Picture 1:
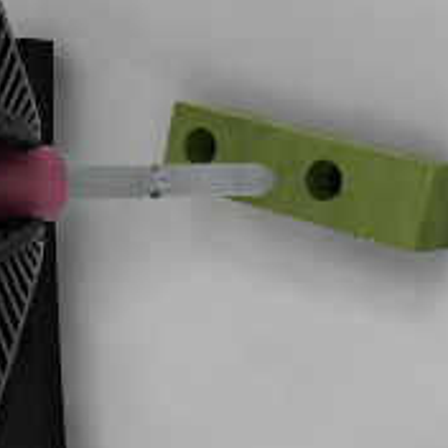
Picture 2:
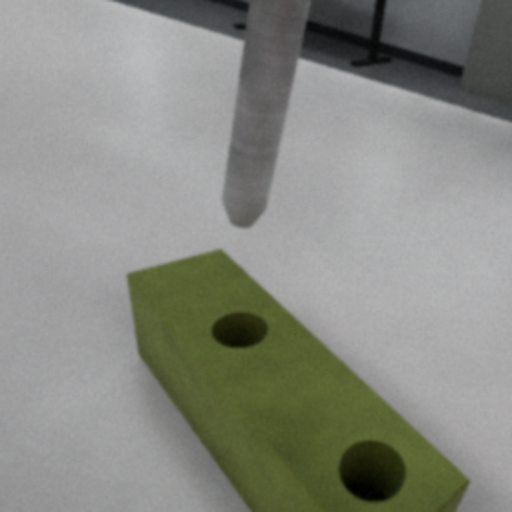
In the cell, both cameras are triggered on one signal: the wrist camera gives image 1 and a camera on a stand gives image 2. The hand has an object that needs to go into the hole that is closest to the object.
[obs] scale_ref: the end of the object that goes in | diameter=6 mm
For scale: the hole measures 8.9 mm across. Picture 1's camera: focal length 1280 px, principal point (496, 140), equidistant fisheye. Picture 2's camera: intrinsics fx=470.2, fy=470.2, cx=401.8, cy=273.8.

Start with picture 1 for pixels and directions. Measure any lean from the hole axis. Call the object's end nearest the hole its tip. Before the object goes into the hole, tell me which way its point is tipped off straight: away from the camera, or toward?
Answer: Toward
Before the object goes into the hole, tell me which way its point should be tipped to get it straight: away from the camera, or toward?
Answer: Away
